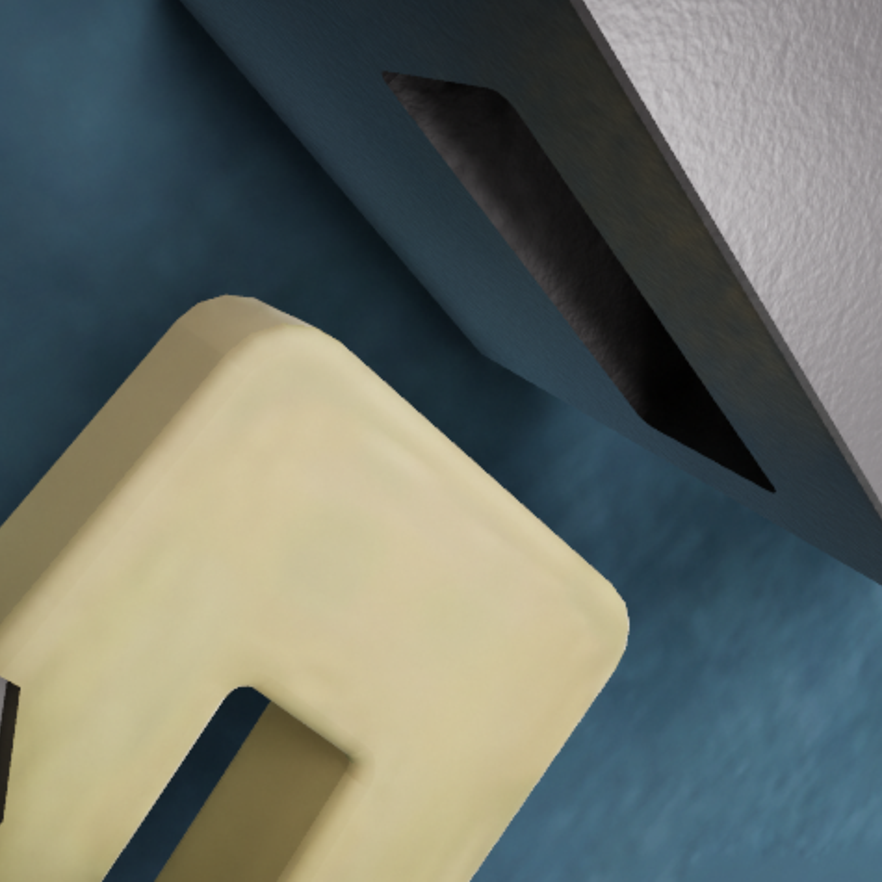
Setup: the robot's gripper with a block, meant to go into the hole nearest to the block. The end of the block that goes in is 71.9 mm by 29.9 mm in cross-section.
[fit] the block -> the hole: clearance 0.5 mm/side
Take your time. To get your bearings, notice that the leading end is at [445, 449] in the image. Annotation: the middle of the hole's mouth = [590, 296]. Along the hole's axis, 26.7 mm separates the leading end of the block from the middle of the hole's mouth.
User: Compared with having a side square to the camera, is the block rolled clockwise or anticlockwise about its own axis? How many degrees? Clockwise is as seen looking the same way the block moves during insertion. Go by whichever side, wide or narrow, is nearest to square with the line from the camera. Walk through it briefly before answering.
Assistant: Across its leading end, its midline runs from [277, 300] to [582, 569]
Square to the camera, that would run from [266, 304] to [626, 594]
So it's rolled about 30° clockwise
So: 30 deg clockwise
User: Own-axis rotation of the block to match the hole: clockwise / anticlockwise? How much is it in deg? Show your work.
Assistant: Across its leading end, its midline runs from [277, 300] to [582, 569]
Matched to the hole, that would run from [287, 305] to [568, 560]
So it's rolled about 7° anticlockwise
So: 7 deg clockwise
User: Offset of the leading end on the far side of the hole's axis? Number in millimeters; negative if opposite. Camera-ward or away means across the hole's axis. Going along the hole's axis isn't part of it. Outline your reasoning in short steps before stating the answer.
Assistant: Leading end at [445, 449], hole at [590, 296]
Gap along the axis ≈ 26.7 mm
Pushed straight in, it lands at [576, 310]
Its miss has a component of 19.8 px further from the camera
Scale that way ≈ 1.9 px/mm
Offset = 19.8 / 1.9 = 10.4 mm
So: +10.4
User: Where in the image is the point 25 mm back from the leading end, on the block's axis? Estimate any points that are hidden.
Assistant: [326, 598]
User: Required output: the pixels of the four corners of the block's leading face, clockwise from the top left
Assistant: [245, 286], [316, 318], [639, 607], [533, 537]
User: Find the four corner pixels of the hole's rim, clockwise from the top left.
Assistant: [375, 69], [502, 90], [781, 498], [644, 422]
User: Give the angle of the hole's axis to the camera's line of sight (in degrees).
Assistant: 75
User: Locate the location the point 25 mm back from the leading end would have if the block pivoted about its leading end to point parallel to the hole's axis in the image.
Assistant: [315, 588]
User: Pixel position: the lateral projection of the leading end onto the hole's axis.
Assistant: [450, 445]
